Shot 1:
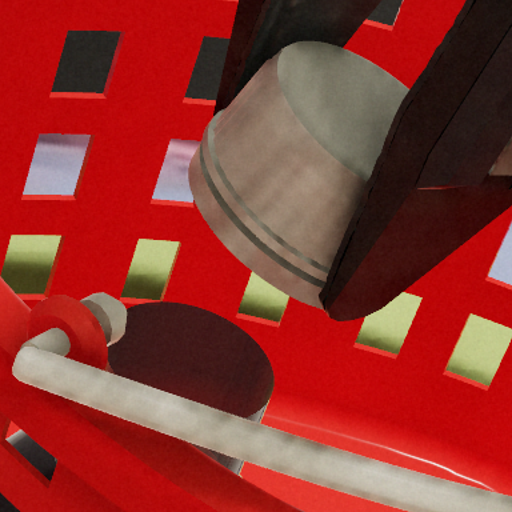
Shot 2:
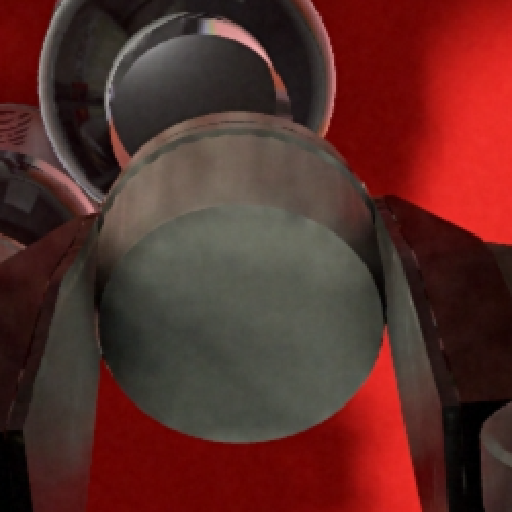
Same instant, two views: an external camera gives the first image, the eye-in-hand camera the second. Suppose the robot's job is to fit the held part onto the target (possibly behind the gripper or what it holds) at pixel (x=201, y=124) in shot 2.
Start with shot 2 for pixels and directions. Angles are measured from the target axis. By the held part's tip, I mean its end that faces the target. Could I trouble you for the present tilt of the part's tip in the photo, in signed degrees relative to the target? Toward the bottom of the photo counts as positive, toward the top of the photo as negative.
-17°
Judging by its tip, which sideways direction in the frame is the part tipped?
Right
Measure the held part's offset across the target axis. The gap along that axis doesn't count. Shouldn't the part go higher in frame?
Yes
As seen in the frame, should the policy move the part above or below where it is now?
Above
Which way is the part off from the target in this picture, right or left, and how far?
Right, 2.7 mm
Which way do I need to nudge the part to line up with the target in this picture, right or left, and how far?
Left, 2.7 mm
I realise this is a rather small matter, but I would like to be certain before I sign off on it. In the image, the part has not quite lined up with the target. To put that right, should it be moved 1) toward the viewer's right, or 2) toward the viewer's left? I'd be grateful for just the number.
2
